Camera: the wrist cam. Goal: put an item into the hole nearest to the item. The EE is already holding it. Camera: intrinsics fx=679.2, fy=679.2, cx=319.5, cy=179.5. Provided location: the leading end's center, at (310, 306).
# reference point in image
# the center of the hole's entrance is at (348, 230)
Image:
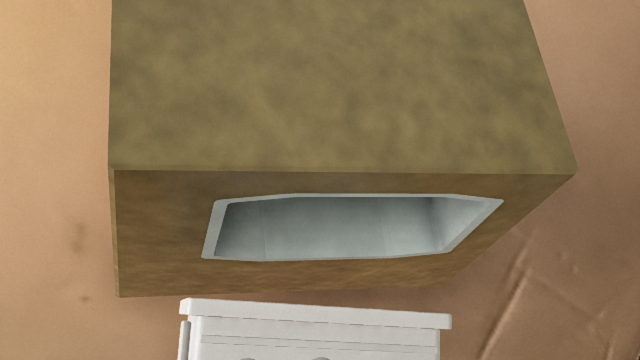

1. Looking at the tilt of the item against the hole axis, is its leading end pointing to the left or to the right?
Right

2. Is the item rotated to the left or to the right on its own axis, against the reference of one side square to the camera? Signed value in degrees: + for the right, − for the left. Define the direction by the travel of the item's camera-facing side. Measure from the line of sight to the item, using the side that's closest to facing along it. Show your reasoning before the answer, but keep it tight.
Across its leading end, its midline runs from (183, 298) to (428, 313)
Square to the camera, that would run from (185, 299) to (436, 313)
So it's rolled about 13° to the right
Answer: 13

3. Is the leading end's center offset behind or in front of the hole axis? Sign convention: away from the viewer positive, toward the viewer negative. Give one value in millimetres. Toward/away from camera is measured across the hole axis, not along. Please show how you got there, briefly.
Leading end at (310, 306), hole at (348, 230)
Gap along the axis ≈ 11.0 mm
Pushed straight in, it lands at (303, 246)
Its miss has a component of 10.8 px away from the viewer
Scale that way ≈ 2.13 px/mm
Offset = 10.8 / 2.13 = 5.1 mm
Answer: 5.1

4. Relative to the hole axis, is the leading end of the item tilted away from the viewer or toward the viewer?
Toward
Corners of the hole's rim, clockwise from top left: (229, 197), (497, 197), (437, 254), (211, 260)
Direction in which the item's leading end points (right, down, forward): [0.06, -0.98, 0.20]
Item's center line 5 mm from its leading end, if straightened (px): (314, 335)
